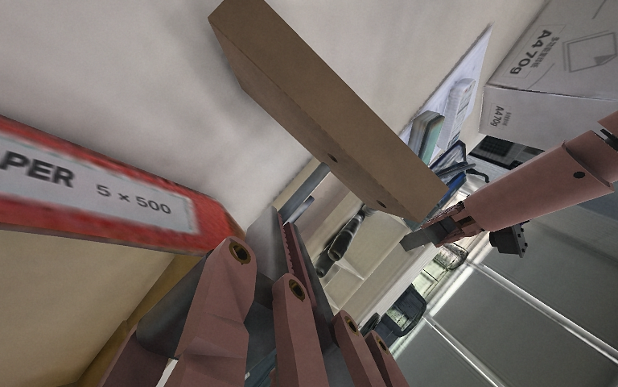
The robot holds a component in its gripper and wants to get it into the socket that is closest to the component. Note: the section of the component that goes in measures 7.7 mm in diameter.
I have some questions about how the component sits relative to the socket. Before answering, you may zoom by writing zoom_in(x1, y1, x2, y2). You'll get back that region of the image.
zoom_in(280, 130, 380, 230)
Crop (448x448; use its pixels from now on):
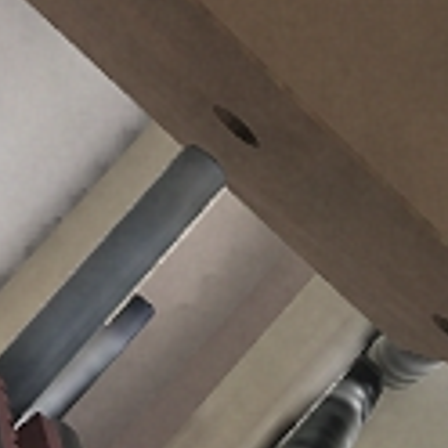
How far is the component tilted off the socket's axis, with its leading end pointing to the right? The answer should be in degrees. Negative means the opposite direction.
-0.4
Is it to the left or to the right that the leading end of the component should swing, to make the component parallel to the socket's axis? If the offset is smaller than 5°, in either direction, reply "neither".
neither
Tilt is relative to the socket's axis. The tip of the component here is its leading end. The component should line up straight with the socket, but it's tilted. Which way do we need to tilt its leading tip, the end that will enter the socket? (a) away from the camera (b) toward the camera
b
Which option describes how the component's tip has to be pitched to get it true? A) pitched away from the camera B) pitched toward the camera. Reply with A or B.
B
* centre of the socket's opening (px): [235, 126]
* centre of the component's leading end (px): [208, 161]
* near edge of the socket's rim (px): [240, 120]
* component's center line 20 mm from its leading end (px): [113, 269]
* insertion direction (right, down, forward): [0.67, -0.75, 0.03]
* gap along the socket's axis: 0.0062 m
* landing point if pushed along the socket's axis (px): [238, 128]
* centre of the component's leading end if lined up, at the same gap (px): [206, 159]
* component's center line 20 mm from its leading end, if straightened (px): [112, 269]
